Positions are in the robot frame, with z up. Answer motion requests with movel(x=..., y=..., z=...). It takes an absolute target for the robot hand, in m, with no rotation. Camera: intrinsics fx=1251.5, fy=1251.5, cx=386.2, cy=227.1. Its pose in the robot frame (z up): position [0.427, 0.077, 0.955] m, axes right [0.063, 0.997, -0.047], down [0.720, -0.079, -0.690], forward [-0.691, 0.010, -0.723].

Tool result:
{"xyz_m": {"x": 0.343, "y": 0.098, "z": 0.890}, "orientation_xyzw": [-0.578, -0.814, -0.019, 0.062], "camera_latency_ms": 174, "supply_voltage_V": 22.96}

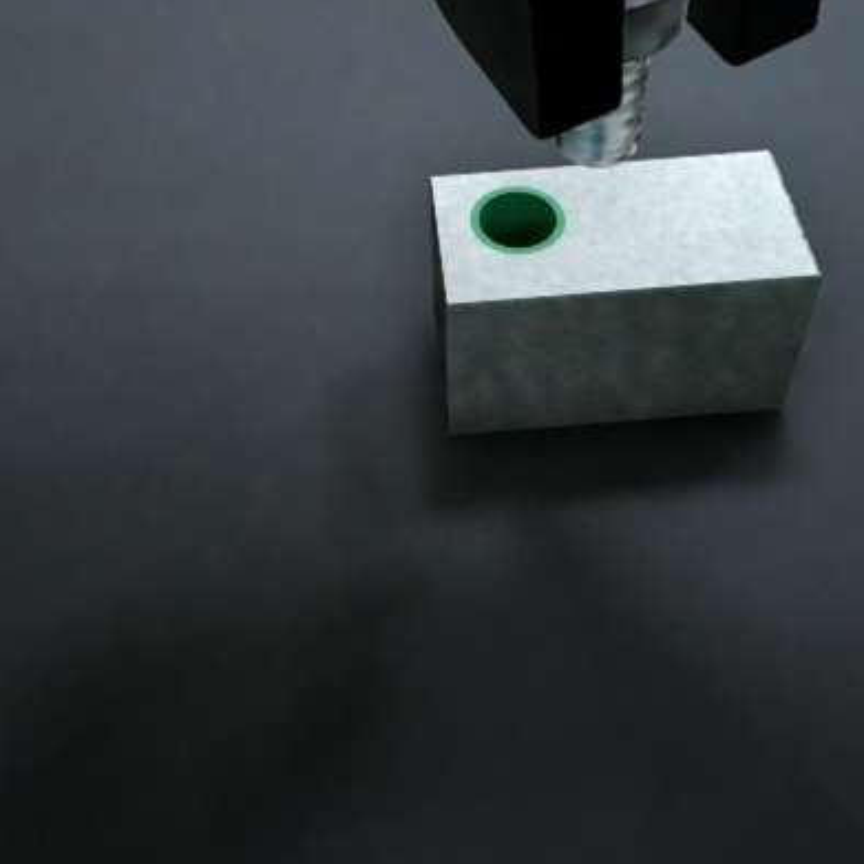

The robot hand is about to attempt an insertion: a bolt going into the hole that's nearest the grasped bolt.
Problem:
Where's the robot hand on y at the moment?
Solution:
0.098

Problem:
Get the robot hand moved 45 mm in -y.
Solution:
movel(x=0.343, y=0.053, z=0.890)

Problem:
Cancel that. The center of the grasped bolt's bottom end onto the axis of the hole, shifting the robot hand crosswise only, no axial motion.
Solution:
movel(x=0.336, y=0.092, z=0.890)
